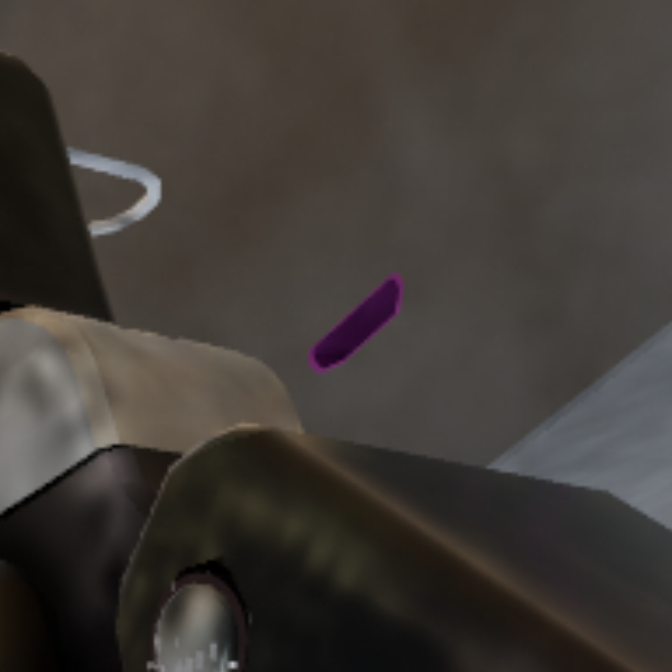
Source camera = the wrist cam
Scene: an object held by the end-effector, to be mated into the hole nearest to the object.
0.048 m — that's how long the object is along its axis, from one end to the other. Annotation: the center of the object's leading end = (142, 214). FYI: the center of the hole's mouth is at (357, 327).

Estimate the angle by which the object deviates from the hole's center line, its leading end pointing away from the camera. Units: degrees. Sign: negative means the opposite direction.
7
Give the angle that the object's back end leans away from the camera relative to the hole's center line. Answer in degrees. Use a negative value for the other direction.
-7
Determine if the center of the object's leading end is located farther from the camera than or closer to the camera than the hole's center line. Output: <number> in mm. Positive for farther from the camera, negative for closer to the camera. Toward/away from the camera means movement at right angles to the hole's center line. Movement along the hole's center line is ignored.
-5.7
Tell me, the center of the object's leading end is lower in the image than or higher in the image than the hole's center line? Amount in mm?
7.5 mm higher
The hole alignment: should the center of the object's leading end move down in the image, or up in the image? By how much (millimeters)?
7.5 mm down
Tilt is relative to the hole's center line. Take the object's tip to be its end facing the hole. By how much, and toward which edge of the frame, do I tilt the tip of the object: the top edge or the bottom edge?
7° toward the top edge
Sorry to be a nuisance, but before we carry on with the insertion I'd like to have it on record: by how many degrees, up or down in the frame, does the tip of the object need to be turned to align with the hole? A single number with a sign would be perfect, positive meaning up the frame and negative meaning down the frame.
+7°
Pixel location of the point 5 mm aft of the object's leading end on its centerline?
(94, 201)
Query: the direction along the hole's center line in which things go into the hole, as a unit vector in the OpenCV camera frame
[0.75, 0.14, 0.64]
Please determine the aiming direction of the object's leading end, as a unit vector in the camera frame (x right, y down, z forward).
[0.66, 0.26, 0.71]
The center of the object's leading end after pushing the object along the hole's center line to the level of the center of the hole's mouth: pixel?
(411, 240)
